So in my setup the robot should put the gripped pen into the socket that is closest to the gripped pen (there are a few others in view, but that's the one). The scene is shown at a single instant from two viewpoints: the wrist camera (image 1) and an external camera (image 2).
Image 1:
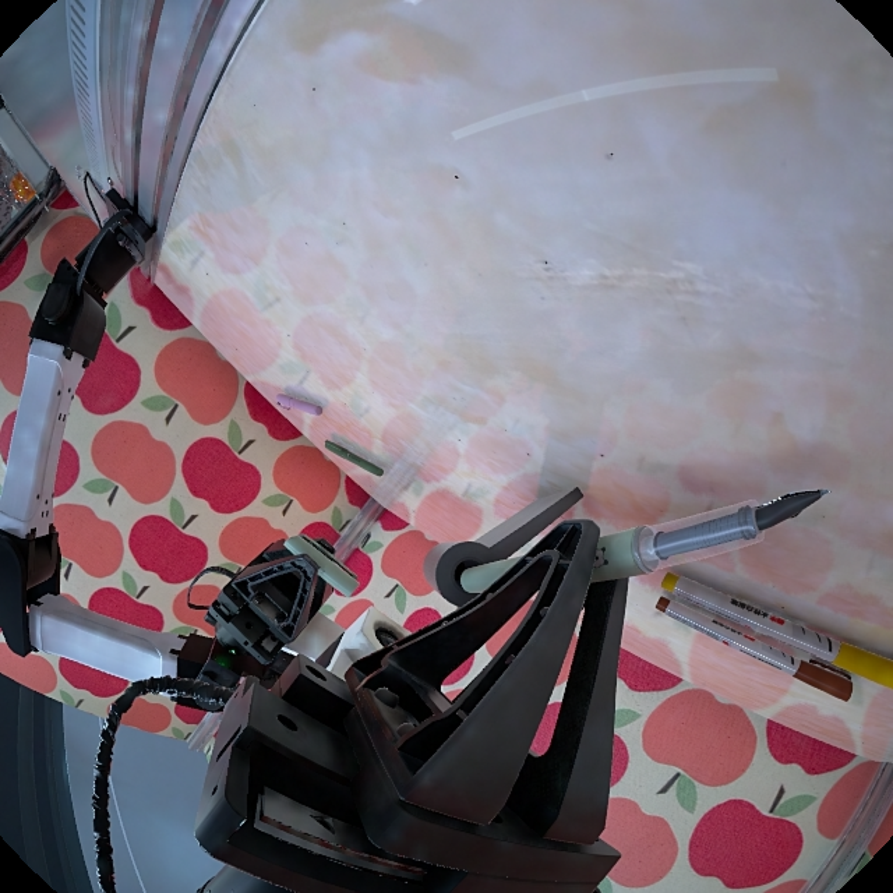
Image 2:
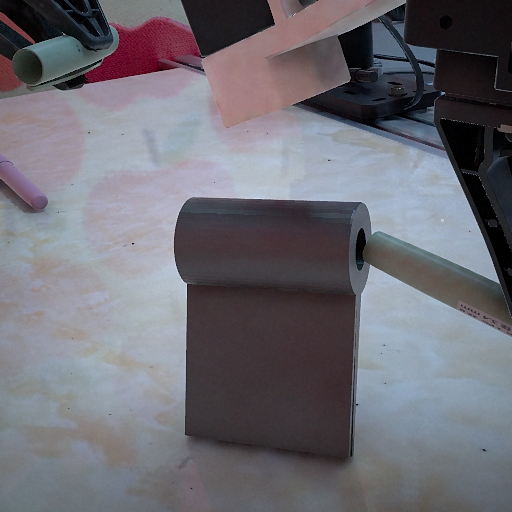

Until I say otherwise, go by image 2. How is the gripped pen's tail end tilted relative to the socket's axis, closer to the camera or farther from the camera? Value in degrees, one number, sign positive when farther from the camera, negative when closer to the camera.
-4

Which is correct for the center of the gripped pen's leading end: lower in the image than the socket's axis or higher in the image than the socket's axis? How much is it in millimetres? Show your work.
Leading end at x=368, y=244, socket at x=360, y=249
Gap along the axis ≈ 2.7 mm
Pushed straight in, it lands at x=359, y=244
Its miss has a component of 4.9 px up in the image
Scale that way ≈ 3.49 px/mm
Offset = 4.9 / 3.49 = 1.4 mm
So: Higher, 1.4 mm

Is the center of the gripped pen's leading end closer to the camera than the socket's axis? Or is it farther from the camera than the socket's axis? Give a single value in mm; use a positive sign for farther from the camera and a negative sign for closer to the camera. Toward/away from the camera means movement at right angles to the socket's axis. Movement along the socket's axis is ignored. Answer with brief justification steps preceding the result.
Image 2: leading end at x=368, y=244, socket at x=360, y=249
Image 1: leading end at x=469, y=580, socket at x=469, y=575
Let g be the gap along the axis, d the offset away from image 2's camera, and s the offset downward in image 2
s ≈ -1.4 mm
In image 2 it looks 2.2 mm out along the axis: 0.97 g + 0.24 d = 2.2
In image 1 it looks 0.9 mm out along the axis: 0.21 g - 0.77 d + 0.61 s = 0.9
Solving: g = 2.7 mm, d = -1.6 mm
So: -1.6

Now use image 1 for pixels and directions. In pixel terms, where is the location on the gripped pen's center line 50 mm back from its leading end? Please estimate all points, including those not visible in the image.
x=561, y=566

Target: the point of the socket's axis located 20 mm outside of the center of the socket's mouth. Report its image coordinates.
x=481, y=579

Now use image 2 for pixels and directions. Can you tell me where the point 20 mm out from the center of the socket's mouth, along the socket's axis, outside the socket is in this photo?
x=430, y=252

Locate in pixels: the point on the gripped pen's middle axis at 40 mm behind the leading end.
x=499, y=307

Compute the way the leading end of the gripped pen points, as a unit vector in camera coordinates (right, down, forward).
[-0.82, -0.42, 0.38]

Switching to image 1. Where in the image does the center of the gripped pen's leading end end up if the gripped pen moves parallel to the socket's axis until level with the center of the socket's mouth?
x=468, y=580

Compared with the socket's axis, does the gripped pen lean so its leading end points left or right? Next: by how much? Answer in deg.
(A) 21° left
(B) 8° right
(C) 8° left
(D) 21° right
A

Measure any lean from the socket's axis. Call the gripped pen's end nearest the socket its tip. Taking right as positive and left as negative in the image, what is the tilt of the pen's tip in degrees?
-21°
